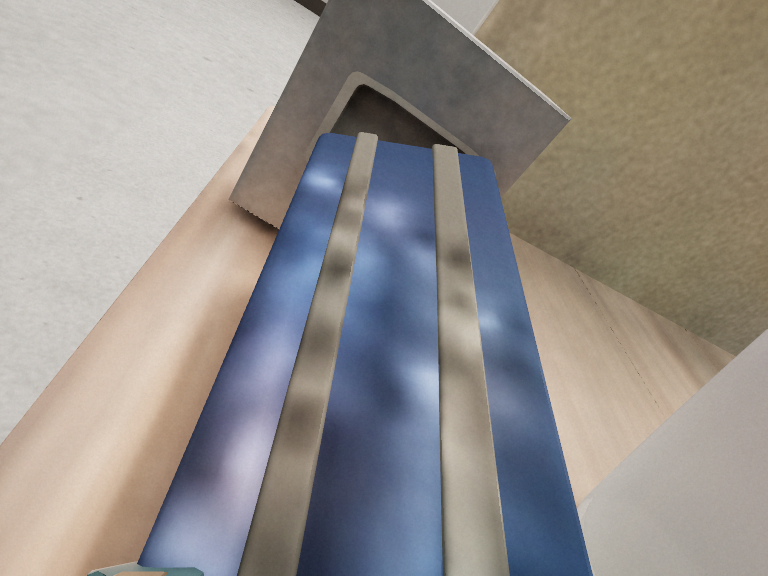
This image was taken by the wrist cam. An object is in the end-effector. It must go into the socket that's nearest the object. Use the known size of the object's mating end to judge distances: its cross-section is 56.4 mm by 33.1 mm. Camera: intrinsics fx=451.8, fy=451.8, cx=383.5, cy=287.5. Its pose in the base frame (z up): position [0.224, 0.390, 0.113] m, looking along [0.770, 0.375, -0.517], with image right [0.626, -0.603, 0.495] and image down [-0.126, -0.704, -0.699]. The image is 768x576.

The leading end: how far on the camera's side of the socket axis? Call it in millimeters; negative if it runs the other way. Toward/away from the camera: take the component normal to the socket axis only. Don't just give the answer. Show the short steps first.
Leading end at (399, 183), socket at (401, 165)
Gap along the axis ≈ 27.7 mm
Pushed straight in, it lands at (401, 157)
Its miss has a component of 8.1 px closer to the camera
Scale that way ≈ 2.49 px/mm
Offset = 8.1 / 2.49 = 3.3 mm
Answer: 3.3

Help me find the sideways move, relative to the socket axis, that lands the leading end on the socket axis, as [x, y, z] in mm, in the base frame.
[1.0, -1.0, -2.9]

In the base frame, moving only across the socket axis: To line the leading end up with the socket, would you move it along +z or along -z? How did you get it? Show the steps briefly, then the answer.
Move right ≈ -0.1 mm, along [0.60, -0.66, 0.45]
Move farther from the camera ≈ 3.2 mm, along [0.30, -0.33, -0.89]
z: -0.1 × 0.45 + 3.2 × -0.89 = -2.9 mm
Answer: -z

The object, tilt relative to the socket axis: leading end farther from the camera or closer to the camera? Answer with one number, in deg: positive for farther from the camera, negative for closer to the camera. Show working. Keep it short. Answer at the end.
If it were straight, the object would be seen about 22° from end-on
It's seen about 29° from end-on
Its back end leans 29 - 22 = 7° farther from the camera, so its leading end points closer to the camera
Answer: -7

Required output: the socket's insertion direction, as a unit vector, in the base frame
[0.74, 0.67, 0.00]

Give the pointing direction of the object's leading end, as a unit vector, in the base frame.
[0.70, 0.71, 0.11]

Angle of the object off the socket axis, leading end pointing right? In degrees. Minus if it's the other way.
0

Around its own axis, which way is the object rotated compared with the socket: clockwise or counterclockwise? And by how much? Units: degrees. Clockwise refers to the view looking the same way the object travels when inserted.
Counterclockwise, 26°

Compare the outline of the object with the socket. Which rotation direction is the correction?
Clockwise

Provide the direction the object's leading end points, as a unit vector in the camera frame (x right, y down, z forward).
[0.07, -0.66, 0.75]

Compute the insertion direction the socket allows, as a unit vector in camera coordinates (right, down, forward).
[0.06, -0.57, 0.82]

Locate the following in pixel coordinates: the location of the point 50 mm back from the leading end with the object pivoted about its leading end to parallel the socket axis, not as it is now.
(394, 259)
